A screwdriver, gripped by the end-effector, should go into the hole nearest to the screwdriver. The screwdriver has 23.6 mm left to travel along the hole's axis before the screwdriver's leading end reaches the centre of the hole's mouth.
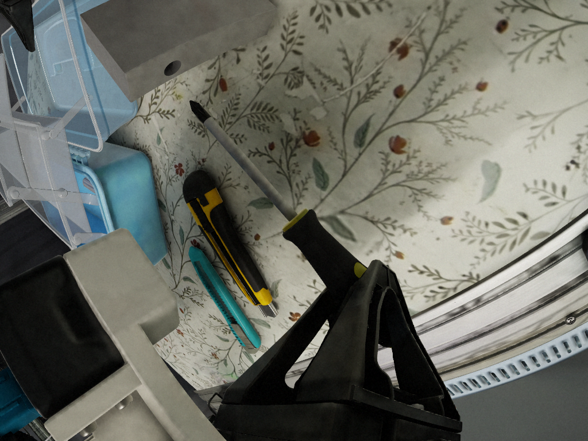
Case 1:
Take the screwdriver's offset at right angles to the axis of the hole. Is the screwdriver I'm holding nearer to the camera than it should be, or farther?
It's nearer than it should be.

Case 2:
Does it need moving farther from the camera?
Yes.

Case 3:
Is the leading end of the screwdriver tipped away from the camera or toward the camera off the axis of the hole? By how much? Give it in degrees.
toward, 1°
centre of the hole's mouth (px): (172, 68)
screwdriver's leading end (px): (190, 100)
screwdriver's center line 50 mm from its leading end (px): (255, 174)
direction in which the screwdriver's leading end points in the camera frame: [-0.66, -0.75, -0.07]
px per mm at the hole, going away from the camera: 1.0
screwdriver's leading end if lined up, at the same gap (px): (198, 96)
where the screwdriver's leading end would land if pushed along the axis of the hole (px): (164, 72)
